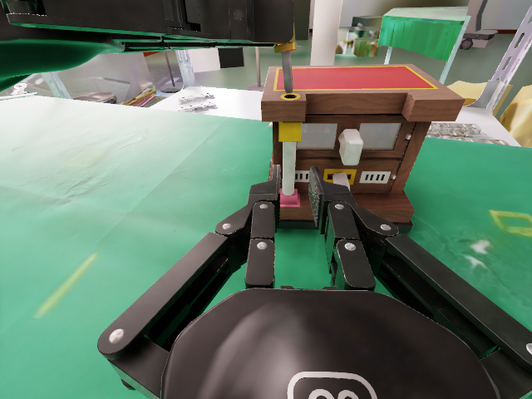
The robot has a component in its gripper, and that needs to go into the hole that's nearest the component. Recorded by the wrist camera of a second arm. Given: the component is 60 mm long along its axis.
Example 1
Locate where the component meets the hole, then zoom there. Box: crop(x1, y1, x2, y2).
crop(240, 30, 340, 130)
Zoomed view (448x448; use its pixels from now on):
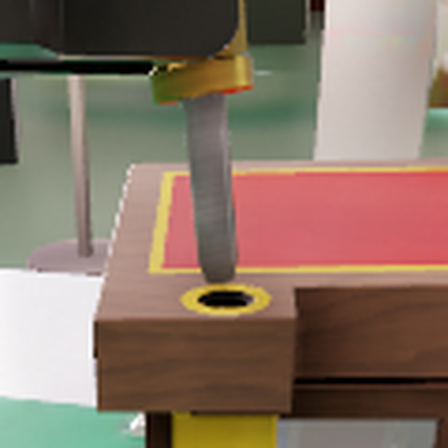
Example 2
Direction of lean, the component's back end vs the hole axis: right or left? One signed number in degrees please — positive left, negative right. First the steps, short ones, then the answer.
Lower end at (220, 282)
20 mm back along its center line: (206, 129)
If it were straight, that would be at (224, 131)
The difference has a component of 18.3 px left
At about 7.24 px/mm, that's 18.3 / 7.24 = 2.5 mm
Its back end leans asin(2.5 / 20) = 7° that way, so its lower end points right
Final answer: 7
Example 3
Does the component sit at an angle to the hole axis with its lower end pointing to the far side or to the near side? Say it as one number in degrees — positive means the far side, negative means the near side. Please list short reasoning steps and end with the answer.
If it were straight, the component would be seen about 72° from end-on
It's seen about 84° from end-on
Its back end leans 84 - 72 = 12° to the far side, so its lower end points to the near side
Final answer: -12
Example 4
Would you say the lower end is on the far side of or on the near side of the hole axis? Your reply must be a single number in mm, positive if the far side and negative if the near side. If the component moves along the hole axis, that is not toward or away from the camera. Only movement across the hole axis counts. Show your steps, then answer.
Lower end at (220, 282), hole at (225, 299)
Gap along the axis ≈ 1.0 mm
Pushed straight in, it lands at (220, 289)
Its miss has a component of 9.9 px to the far side
Scale that way ≈ 2.3 px/mm
Offset = 9.9 / 2.3 = 4.3 mm
Final answer: 4.3
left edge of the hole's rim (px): (200, 299)
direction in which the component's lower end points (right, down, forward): [0.14, 0.87, 0.47]
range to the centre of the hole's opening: 17.8 cm
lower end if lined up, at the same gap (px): (226, 292)
